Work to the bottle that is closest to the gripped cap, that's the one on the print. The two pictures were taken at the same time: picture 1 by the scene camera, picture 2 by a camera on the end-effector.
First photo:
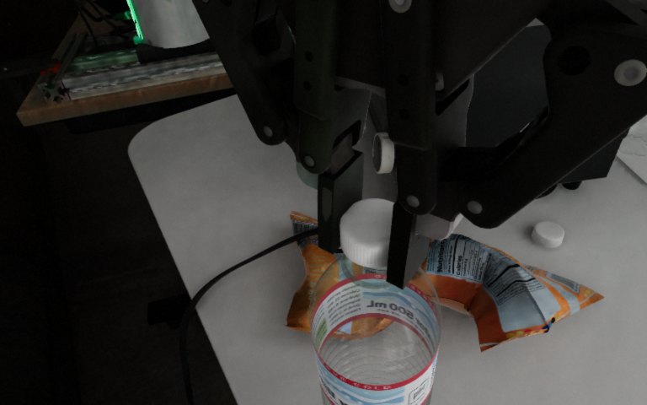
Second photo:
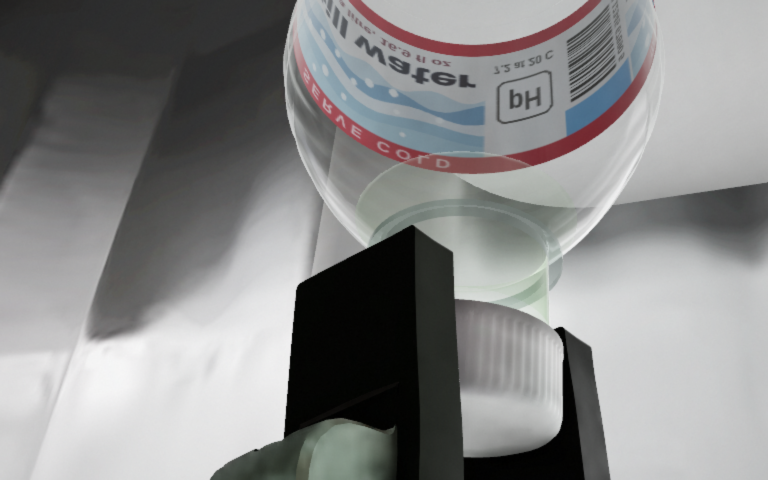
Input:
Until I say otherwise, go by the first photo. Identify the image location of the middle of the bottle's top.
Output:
(374, 260)
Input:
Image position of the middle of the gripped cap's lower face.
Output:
(374, 240)
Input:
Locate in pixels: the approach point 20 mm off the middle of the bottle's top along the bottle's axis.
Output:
(373, 225)
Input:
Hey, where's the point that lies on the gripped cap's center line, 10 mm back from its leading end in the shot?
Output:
(374, 223)
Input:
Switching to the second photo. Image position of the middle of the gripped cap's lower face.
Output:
(459, 346)
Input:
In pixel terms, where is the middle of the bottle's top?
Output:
(463, 268)
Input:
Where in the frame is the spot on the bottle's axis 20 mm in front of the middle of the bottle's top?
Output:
(457, 396)
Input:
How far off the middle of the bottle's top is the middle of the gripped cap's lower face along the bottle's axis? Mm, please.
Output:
12 mm
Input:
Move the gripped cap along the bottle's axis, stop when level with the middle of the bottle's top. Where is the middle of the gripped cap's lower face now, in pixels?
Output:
(462, 269)
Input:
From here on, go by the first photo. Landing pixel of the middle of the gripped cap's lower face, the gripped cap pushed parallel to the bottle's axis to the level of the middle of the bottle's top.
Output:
(374, 261)
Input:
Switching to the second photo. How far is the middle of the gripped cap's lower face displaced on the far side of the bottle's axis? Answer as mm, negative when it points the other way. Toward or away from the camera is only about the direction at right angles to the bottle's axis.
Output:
0
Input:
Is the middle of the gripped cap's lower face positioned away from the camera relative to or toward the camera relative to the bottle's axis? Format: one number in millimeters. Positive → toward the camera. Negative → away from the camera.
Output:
0
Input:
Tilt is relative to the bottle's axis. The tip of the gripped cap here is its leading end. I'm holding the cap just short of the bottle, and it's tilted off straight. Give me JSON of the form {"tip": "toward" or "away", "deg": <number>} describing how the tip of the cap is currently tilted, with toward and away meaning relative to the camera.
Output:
{"tip": "toward", "deg": 4}
